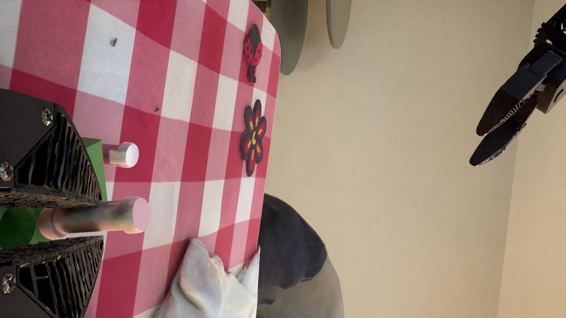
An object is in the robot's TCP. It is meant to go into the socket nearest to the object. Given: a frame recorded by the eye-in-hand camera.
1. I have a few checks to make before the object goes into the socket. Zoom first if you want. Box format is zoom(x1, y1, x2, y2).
zoom(0, 100, 190, 290)
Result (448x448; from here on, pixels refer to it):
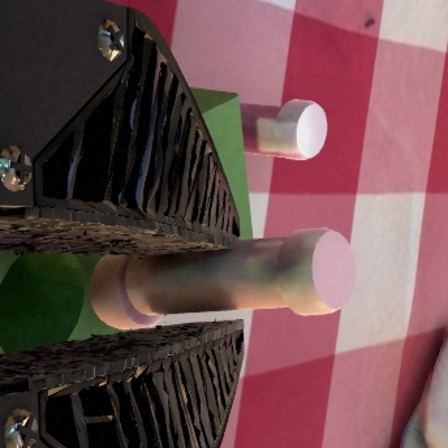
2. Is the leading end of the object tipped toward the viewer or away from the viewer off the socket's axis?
Away
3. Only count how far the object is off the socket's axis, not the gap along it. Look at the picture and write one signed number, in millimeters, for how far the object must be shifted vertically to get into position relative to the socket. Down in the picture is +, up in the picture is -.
+4 mm
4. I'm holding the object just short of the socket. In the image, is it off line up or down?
up
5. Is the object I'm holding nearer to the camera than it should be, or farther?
It's farther than it should be.
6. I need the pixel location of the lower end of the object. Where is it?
(116, 289)
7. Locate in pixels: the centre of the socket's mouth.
(41, 302)
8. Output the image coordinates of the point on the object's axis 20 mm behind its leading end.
(223, 280)
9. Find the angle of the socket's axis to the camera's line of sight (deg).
50
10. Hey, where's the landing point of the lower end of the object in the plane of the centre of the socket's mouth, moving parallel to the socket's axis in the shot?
(95, 285)
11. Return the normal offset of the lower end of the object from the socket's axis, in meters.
0.011
